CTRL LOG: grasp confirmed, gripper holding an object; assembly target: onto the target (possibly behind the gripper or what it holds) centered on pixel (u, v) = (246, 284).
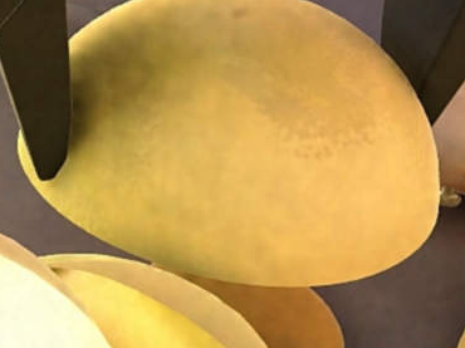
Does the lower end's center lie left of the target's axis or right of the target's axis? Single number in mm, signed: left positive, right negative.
8.2

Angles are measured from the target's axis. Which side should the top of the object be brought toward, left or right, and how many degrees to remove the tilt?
Right, 4°

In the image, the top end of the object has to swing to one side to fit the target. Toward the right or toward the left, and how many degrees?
Toward the right, 4°

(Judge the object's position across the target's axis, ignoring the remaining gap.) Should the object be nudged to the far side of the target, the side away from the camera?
Yes

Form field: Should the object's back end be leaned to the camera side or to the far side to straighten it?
The back end should be leaned 7° to the camera side.
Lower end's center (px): x=228, y=168
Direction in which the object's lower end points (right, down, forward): [-0.12, 0.78, 0.61]
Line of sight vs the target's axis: 43 deg
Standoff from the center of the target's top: 30.6 mm
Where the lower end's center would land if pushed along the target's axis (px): x=197, y=290
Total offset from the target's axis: 9.4 mm
